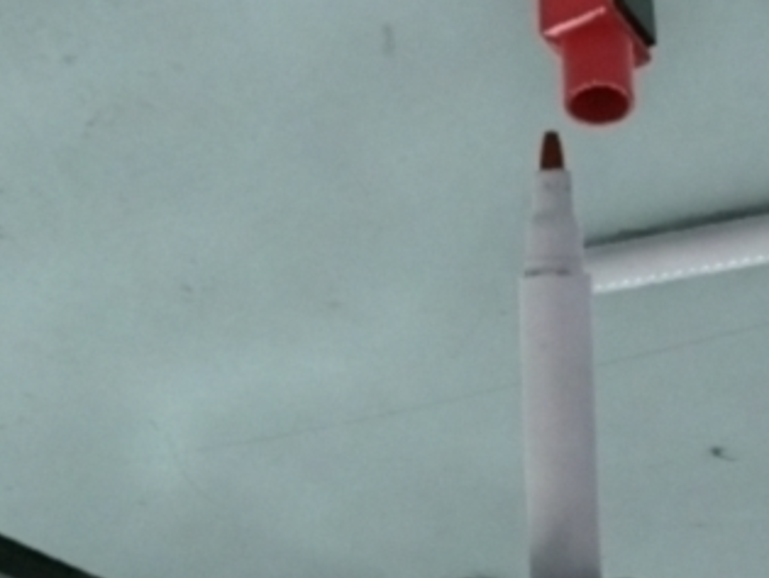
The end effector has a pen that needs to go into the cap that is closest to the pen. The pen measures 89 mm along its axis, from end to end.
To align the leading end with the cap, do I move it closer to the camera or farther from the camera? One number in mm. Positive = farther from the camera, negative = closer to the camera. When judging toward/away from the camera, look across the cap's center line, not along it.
-0.4

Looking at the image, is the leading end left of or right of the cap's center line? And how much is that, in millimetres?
Left, 6.2 mm

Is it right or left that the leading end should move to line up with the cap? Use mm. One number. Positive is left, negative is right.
-6.2

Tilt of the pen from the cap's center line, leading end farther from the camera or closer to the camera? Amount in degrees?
Closer, 30°

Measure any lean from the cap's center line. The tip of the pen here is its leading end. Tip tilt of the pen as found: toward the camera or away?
As found, the tip is tilted 30° toward the camera.

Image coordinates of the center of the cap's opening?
[599, 104]

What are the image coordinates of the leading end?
[551, 130]

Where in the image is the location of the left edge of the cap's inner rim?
[569, 105]

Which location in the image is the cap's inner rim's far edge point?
[599, 122]

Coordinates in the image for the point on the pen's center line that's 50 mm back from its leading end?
[564, 527]

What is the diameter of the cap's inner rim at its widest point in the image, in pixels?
59 px

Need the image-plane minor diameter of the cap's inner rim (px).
37 px

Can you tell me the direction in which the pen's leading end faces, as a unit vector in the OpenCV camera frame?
[-0.03, -1.00, -0.08]

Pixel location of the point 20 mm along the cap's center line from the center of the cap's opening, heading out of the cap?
[606, 234]

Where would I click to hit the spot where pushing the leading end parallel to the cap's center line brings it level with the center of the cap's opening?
[550, 108]

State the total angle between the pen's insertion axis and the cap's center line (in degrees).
30°
